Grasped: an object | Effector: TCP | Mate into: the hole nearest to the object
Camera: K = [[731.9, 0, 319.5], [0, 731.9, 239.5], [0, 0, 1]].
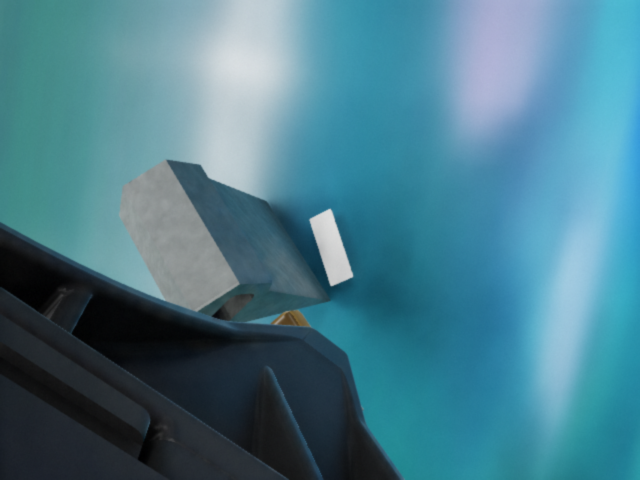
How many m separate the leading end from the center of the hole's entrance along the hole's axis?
0.0093 m
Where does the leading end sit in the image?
(278, 320)
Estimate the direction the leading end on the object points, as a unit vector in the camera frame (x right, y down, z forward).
[-0.55, -0.78, 0.30]
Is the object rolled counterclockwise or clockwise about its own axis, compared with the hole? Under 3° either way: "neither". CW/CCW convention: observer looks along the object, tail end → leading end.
clockwise
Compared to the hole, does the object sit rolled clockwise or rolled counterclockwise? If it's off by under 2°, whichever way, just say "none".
clockwise
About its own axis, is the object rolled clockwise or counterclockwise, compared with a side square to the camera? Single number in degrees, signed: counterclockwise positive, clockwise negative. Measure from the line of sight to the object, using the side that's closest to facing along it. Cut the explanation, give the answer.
+26
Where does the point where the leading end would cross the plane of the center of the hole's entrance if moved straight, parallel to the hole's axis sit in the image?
(258, 287)
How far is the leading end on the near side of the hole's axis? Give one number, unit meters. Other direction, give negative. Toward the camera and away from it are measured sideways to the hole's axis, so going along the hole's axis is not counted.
+0.0027
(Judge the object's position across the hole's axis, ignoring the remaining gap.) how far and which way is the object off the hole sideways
8.6 mm right
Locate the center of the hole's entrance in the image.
(229, 310)
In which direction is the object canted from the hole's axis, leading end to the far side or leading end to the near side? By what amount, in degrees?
near side, 4°
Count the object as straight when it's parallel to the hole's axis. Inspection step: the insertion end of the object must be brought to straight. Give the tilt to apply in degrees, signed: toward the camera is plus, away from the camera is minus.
-4°
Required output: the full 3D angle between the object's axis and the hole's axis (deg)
4°
